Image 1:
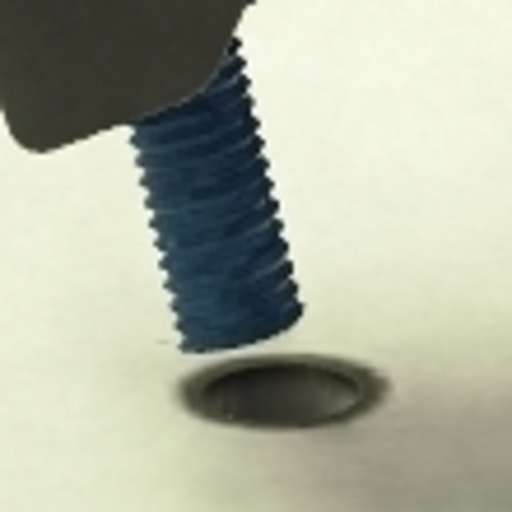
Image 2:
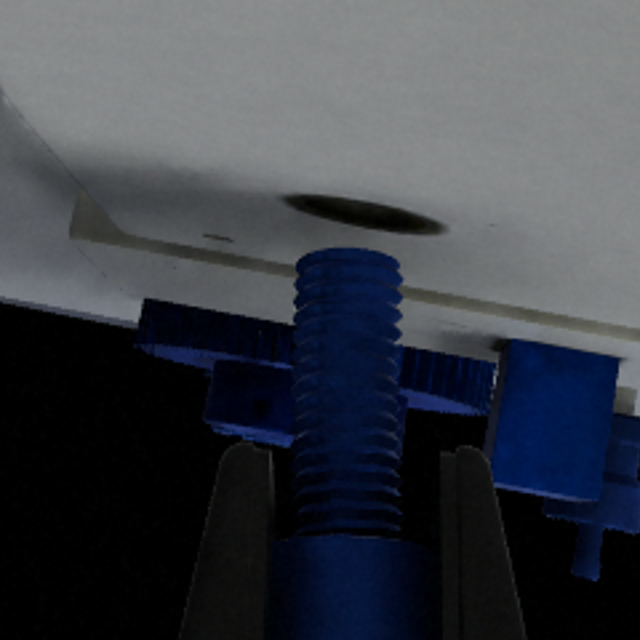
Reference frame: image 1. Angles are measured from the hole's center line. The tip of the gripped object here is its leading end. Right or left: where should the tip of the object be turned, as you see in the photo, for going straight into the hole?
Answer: left
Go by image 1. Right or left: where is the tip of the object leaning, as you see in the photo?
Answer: right
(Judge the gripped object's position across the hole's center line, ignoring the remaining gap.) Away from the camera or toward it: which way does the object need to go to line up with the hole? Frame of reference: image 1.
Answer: away
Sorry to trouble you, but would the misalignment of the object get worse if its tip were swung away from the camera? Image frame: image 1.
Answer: No
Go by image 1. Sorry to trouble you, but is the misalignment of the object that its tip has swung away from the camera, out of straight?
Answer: No
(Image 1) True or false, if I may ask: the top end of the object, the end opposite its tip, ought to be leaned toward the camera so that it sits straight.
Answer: True
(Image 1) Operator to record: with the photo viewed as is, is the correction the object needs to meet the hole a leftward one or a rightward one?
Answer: Rightward
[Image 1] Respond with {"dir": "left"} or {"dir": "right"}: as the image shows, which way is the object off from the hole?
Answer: {"dir": "left"}
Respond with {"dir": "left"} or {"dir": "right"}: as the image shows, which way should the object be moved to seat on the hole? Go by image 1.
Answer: {"dir": "right"}
